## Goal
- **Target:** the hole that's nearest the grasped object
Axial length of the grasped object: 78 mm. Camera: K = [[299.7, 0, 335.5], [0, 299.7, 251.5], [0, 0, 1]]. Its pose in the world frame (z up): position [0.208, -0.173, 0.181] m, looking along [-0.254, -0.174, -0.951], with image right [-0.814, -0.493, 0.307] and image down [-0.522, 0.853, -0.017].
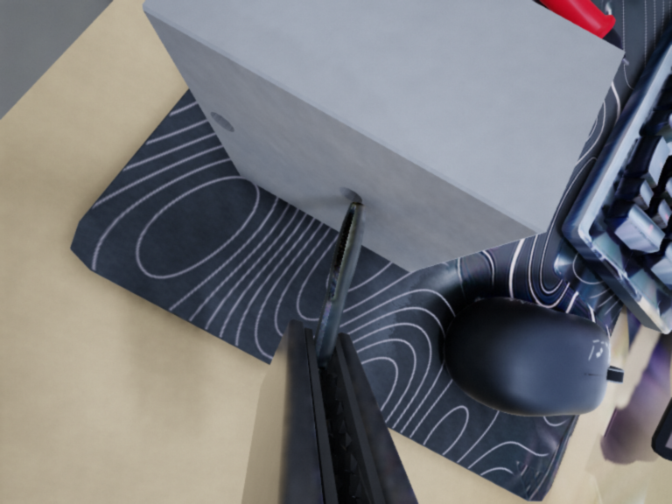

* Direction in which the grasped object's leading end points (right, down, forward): [0.25, -0.94, 0.22]
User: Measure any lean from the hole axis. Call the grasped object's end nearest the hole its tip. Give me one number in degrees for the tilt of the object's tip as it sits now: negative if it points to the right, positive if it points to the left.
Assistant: +14.4°
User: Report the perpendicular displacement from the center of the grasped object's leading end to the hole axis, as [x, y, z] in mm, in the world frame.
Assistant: [3.2, 0.0, -1.7]
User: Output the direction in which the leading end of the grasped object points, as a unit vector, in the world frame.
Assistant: [0.23, -0.97, -0.12]
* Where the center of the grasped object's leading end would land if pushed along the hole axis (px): [361, 200]
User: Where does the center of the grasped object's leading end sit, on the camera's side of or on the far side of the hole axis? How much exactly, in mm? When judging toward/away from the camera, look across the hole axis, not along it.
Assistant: Camera's side, 1.0 mm
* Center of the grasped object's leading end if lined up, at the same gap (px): [347, 200]
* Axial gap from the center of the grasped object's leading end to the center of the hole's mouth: 2.0 mm
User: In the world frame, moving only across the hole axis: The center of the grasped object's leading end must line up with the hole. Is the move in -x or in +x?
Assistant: +x
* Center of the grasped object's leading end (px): [358, 205]
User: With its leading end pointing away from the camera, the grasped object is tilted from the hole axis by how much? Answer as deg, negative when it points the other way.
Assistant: 3.7
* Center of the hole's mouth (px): [350, 195]
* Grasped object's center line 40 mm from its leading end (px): [322, 344]
